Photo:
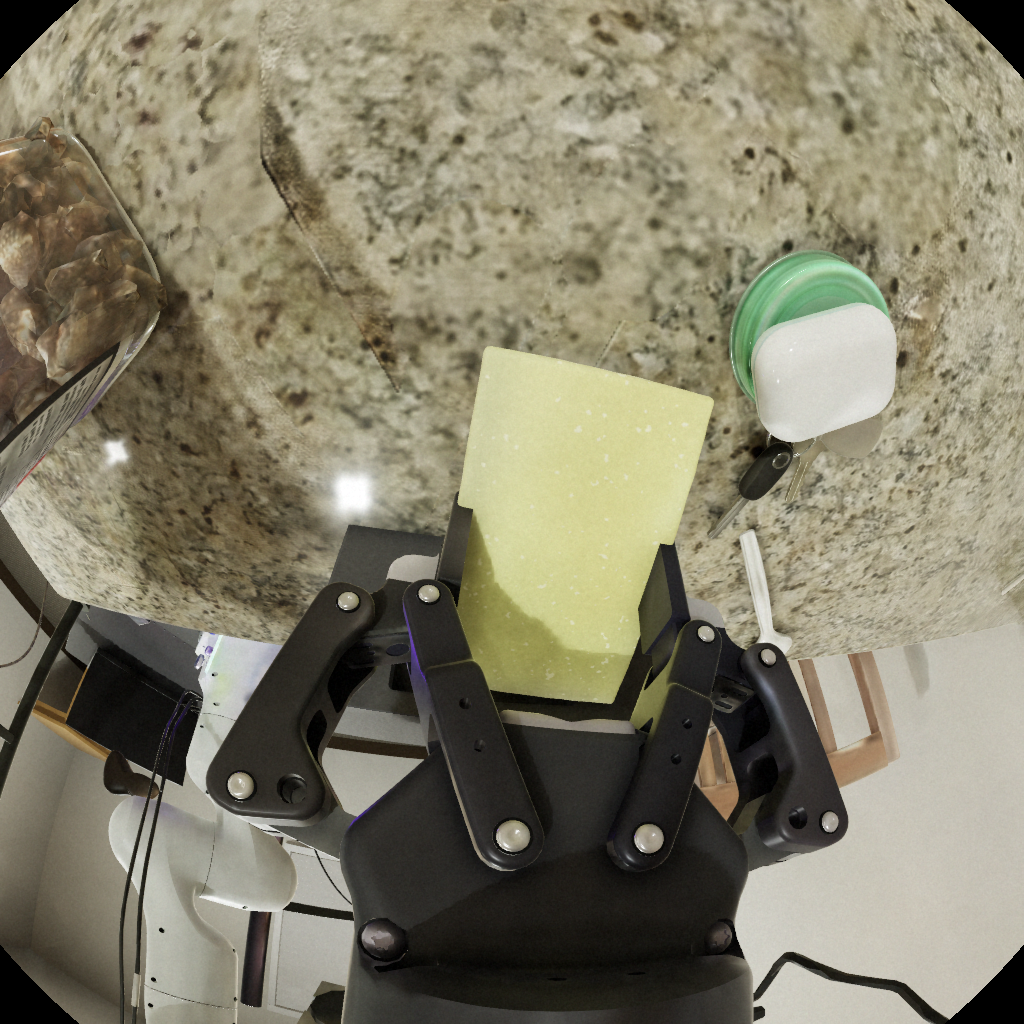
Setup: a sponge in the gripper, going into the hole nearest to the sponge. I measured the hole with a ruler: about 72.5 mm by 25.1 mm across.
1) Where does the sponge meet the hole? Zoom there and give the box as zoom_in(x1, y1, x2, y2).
zoom_in(290, 280, 820, 810)
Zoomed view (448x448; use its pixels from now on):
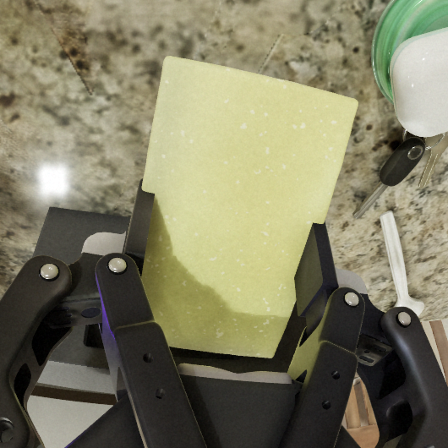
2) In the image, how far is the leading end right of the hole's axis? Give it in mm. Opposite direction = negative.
15
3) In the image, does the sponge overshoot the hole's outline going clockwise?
Yes.
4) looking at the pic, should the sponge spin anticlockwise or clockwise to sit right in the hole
anticlockwise
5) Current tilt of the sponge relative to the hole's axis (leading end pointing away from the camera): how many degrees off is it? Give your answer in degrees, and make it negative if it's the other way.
-22
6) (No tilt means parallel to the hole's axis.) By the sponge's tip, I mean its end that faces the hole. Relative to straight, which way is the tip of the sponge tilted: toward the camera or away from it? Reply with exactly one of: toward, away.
toward
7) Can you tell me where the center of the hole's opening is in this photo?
[164, 331]
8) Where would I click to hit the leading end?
[197, 337]
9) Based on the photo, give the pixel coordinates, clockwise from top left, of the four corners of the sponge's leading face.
[126, 312], [265, 332], [273, 360], [119, 340]
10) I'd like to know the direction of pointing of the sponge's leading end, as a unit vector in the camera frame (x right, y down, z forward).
[-0.19, 0.93, 0.33]
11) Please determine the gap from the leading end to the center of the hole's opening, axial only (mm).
4
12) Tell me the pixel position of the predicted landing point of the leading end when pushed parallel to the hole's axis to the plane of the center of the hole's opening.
[196, 341]
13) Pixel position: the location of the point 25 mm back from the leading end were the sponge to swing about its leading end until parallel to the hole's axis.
[209, 309]
